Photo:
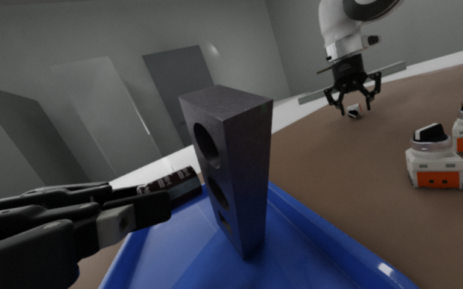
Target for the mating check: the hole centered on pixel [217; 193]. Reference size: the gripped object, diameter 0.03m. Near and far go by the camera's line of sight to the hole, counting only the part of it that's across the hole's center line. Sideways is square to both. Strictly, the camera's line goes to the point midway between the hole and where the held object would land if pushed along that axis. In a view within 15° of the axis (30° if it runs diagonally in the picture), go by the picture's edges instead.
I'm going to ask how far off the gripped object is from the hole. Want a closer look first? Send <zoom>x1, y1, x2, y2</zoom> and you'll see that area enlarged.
<zoom>150, 110, 270, 230</zoom>
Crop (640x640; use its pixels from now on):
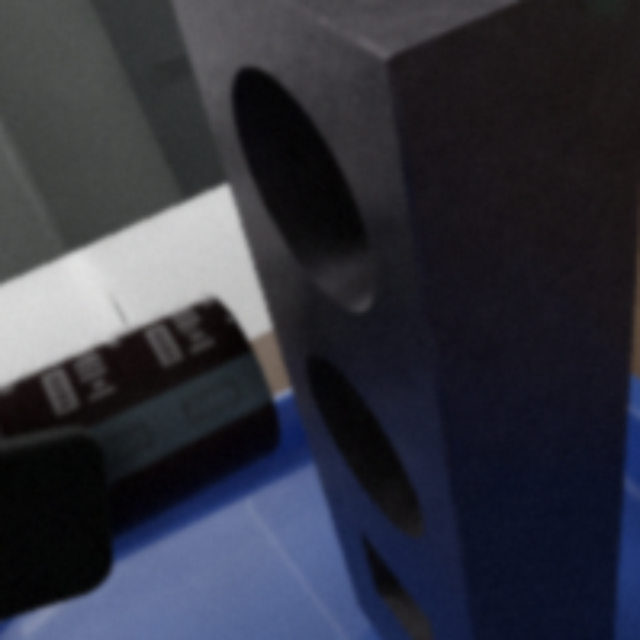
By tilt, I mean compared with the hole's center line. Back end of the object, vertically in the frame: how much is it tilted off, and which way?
4°, up
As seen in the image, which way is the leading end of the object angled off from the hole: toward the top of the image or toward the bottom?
bottom
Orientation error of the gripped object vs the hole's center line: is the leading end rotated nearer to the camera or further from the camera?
further
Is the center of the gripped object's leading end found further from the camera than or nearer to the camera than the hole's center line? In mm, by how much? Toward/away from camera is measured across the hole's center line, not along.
Unclear from this view: probably between 4 mm further and 14 mm further. A closer look or another angle would help.
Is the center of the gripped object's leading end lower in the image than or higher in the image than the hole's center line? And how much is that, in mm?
21 mm higher
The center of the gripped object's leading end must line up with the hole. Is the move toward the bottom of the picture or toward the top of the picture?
down
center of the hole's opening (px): [361, 445]
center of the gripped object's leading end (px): [243, 370]
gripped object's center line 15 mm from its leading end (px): [159, 411]
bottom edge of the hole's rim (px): [415, 538]
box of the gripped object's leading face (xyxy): [206, 290, 284, 450]
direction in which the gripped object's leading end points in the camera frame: [0.81, -0.34, 0.48]
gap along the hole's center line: 10 mm
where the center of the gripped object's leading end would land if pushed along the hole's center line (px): [292, 342]
